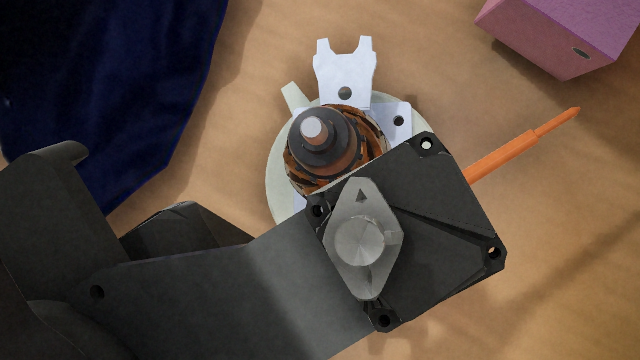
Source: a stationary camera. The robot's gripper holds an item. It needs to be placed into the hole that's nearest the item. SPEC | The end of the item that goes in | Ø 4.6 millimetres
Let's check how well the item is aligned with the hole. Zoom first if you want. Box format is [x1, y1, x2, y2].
[380, 30, 640, 290]
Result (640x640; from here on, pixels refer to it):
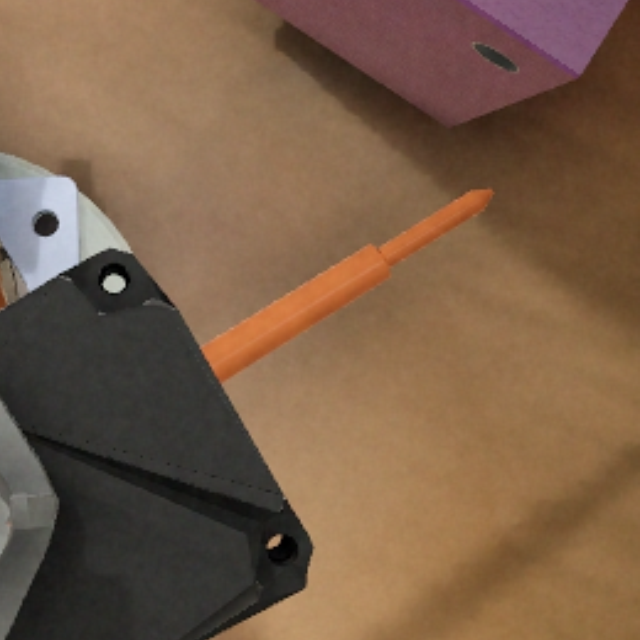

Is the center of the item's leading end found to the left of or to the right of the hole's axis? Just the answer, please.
right

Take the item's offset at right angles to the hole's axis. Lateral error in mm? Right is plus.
8 mm

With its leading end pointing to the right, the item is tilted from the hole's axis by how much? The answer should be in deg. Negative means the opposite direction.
25

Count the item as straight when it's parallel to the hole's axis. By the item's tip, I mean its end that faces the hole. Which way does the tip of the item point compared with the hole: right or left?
Right

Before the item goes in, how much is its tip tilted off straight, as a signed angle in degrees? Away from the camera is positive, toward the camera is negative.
+4°

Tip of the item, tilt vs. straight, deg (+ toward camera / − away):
-4°
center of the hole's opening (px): x=495, y=57
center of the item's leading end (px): x=492, y=191
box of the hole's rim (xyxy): [473, 43, 517, 71]
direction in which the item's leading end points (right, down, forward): [0.85, -0.52, 0.05]
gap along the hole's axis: 13 mm
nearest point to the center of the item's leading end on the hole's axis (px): x=435, y=151
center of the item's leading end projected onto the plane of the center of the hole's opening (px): x=551, y=97
